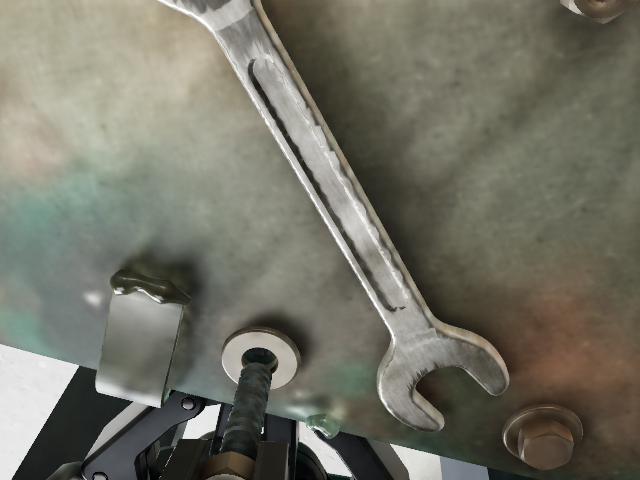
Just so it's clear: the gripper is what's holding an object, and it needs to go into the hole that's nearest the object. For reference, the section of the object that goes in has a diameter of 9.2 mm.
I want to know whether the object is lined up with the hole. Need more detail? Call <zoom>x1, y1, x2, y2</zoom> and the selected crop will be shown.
<zoom>160, 280, 360, 480</zoom>
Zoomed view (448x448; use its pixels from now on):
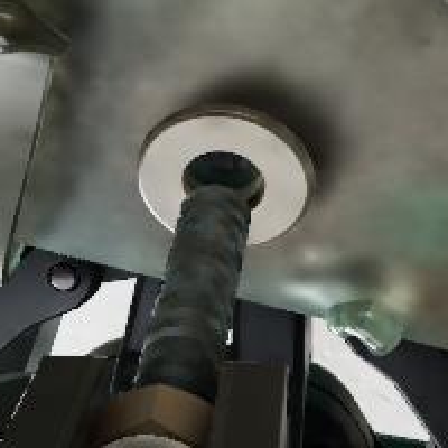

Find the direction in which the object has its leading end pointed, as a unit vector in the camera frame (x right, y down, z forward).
[0.05, -0.40, 0.91]

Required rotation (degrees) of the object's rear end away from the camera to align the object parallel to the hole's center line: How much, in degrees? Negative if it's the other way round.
5

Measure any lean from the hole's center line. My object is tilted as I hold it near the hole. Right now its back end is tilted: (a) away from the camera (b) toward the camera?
b

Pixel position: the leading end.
(216, 211)

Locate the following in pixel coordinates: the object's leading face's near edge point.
(223, 181)

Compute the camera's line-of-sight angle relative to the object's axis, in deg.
36

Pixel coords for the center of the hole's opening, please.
(223, 183)

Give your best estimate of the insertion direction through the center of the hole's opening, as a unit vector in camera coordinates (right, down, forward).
[0.07, -0.48, 0.87]

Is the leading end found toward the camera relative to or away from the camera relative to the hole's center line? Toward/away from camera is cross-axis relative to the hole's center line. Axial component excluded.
Toward

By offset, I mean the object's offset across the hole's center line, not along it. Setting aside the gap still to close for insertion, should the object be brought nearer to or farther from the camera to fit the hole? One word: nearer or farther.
farther

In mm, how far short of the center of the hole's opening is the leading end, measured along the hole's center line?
7.5 mm

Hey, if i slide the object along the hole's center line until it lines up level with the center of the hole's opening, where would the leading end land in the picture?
(225, 173)
